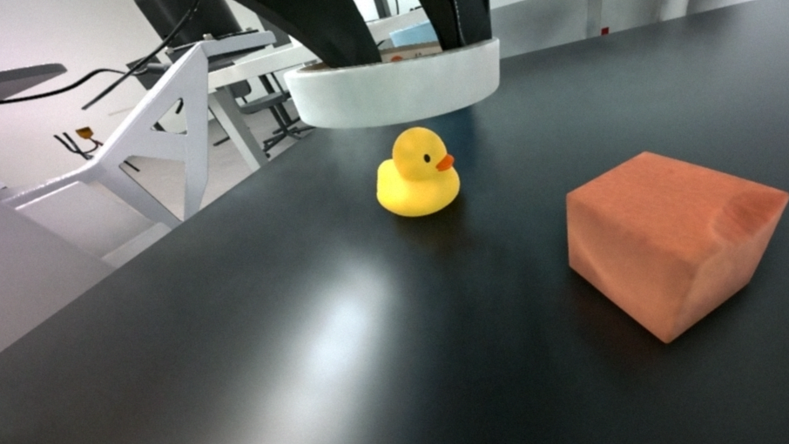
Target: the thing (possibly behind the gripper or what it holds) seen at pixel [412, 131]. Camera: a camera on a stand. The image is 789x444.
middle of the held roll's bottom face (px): (401, 95)
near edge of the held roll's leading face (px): (411, 124)
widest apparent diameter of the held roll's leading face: 200 px
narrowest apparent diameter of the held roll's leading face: 46 px
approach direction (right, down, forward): [0.25, 0.80, 0.54]
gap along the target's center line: 17.5 mm
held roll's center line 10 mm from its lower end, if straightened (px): (394, 73)
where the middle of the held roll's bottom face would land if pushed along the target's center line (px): (412, 130)
